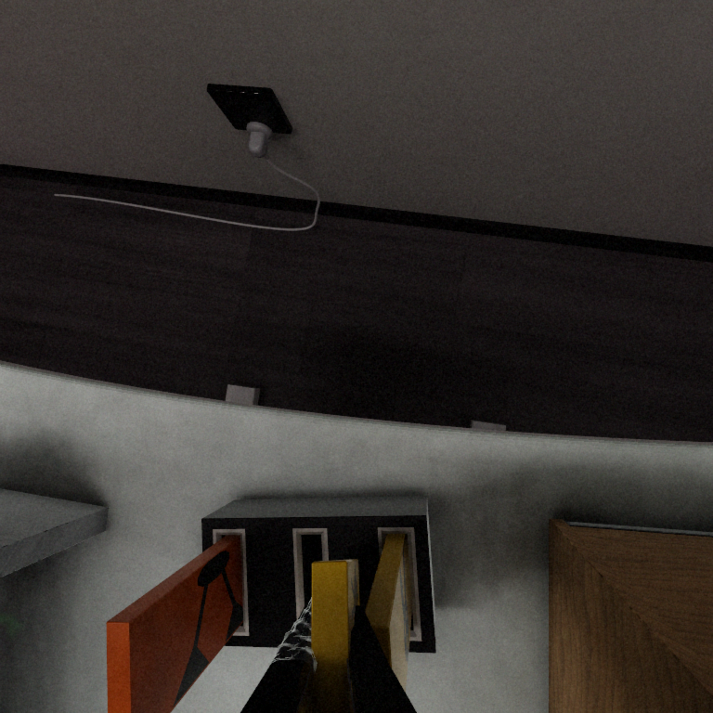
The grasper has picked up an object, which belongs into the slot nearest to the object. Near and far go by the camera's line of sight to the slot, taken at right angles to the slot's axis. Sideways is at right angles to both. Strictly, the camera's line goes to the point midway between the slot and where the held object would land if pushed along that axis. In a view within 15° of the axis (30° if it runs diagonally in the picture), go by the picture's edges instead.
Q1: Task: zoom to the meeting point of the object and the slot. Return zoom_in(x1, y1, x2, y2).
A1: zoom_in(230, 413, 530, 713)
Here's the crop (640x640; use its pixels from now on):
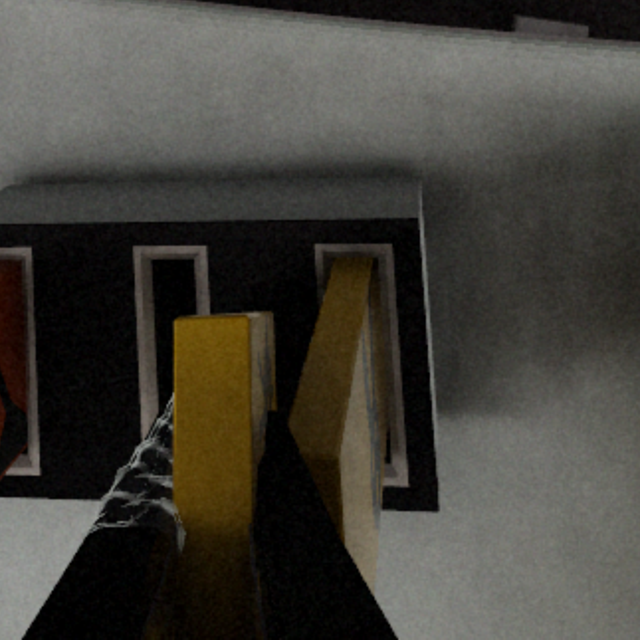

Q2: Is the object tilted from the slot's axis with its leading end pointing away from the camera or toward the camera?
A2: Away

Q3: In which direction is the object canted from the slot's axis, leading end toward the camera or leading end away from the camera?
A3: Away

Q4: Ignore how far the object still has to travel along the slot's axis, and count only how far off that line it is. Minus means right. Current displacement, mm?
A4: -17.3 mm

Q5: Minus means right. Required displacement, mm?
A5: 17.3 mm

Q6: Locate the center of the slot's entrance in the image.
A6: [175, 361]

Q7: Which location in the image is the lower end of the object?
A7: [256, 420]

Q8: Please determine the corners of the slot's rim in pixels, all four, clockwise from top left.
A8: [142, 256], [196, 255], [209, 469], [153, 468]

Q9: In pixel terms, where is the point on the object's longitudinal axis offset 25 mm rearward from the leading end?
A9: [250, 438]

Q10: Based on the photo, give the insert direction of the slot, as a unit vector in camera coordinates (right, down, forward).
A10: [0.16, 0.07, 0.98]

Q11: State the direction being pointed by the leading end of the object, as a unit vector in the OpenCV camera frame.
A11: [0.03, 0.41, 0.91]

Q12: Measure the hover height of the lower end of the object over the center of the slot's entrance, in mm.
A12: 7.5

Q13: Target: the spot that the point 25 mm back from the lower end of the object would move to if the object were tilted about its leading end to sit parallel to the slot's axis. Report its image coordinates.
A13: [226, 504]

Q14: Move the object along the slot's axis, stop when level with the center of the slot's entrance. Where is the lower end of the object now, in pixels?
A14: [263, 400]
